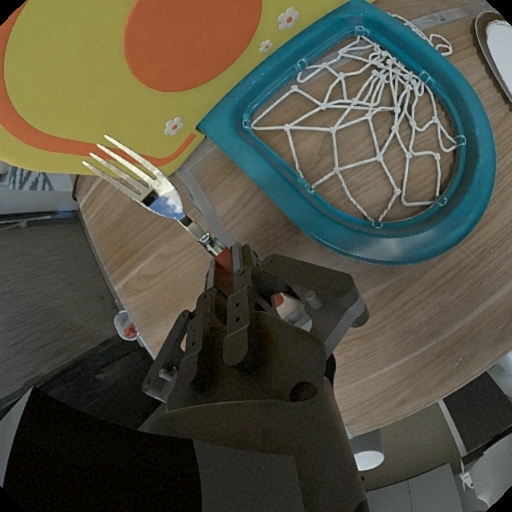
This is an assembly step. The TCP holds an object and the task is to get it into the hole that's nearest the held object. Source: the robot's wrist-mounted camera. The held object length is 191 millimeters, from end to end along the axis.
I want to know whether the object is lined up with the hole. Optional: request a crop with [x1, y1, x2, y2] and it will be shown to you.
[240, 260, 340, 360]
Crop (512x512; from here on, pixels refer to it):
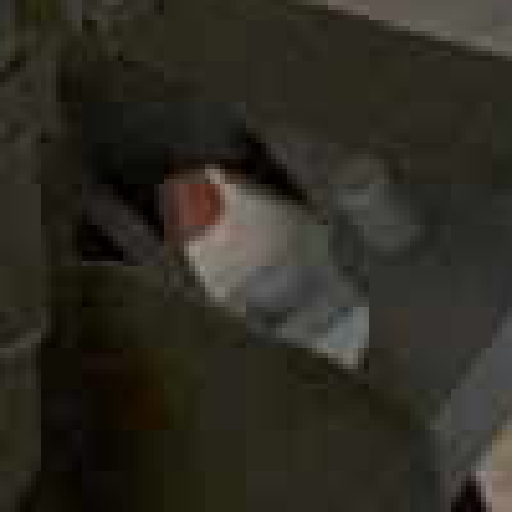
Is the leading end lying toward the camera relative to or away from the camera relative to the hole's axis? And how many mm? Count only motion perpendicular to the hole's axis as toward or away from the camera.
away, 10.2 mm
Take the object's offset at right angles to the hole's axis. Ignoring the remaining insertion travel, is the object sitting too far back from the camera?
Yes.
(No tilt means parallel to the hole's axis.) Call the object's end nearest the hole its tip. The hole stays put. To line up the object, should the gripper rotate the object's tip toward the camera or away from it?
Rotate the tip 10° toward the camera.
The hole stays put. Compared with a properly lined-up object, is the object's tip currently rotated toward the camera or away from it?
The tip is rotated 10° away from the camera.
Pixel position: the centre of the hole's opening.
(284, 296)
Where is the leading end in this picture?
(196, 226)
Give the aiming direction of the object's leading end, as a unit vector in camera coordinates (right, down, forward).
[0.55, 0.56, 0.62]
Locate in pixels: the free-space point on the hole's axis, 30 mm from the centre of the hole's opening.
(185, 224)
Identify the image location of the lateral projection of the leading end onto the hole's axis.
(223, 252)
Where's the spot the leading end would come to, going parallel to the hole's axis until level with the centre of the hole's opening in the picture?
(257, 270)
